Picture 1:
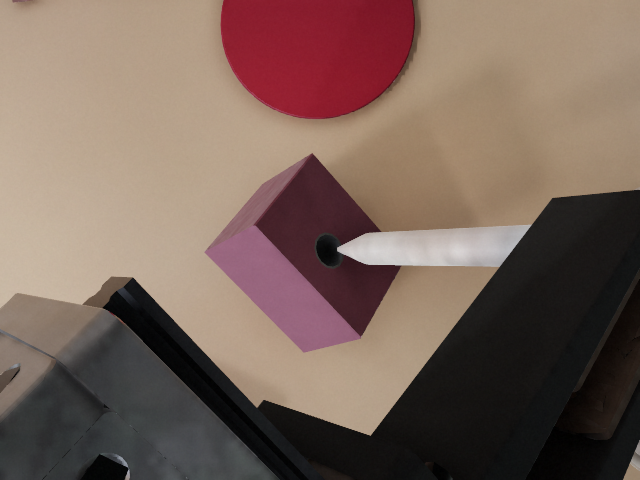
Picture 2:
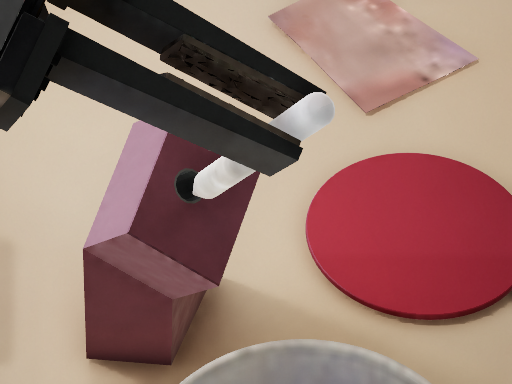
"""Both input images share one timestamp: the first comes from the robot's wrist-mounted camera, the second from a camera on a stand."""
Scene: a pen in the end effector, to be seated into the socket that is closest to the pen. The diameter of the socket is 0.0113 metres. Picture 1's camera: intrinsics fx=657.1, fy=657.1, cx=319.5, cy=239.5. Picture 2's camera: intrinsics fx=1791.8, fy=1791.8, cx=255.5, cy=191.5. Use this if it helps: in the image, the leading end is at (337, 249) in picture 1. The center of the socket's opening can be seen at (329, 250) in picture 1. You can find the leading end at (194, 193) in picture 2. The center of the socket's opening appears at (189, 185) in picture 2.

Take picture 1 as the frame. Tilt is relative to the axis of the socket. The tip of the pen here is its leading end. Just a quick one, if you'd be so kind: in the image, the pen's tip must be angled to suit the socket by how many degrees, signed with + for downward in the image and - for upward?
+12°

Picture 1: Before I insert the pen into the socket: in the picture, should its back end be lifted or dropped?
Lifted

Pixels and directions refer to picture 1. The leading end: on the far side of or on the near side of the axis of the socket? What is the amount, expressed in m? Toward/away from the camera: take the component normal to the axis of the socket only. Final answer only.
0.0030 m to the far side

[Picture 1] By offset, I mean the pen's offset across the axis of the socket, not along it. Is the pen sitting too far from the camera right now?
Yes

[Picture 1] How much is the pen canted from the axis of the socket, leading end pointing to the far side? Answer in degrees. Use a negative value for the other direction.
+9
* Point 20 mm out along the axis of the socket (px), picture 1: (368, 234)
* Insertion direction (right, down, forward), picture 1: [-0.61, 0.27, 0.75]
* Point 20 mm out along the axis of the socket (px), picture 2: (219, 174)
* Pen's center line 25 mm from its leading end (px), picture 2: (214, 179)
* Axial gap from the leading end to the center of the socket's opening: 0.0009 m
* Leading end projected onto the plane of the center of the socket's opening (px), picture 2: (193, 193)
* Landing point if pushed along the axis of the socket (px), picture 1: (336, 250)
